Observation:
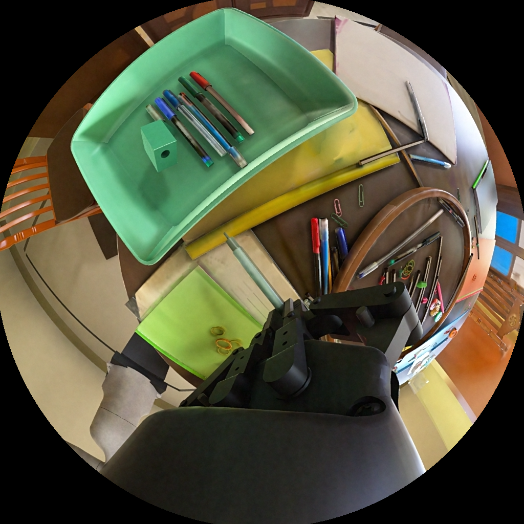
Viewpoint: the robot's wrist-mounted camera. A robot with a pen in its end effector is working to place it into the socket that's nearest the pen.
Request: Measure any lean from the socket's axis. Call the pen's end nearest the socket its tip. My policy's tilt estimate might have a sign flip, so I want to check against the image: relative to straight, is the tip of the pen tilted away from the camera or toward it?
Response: The tip is tilted away from the camera.
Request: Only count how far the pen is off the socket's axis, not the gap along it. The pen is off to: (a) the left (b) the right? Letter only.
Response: b
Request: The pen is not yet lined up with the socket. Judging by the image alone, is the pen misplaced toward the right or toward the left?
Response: Toward the right
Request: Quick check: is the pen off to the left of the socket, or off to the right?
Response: It's off to the right.
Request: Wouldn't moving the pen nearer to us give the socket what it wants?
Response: Yes
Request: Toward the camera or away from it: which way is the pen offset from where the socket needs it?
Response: Away
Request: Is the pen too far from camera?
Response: Yes
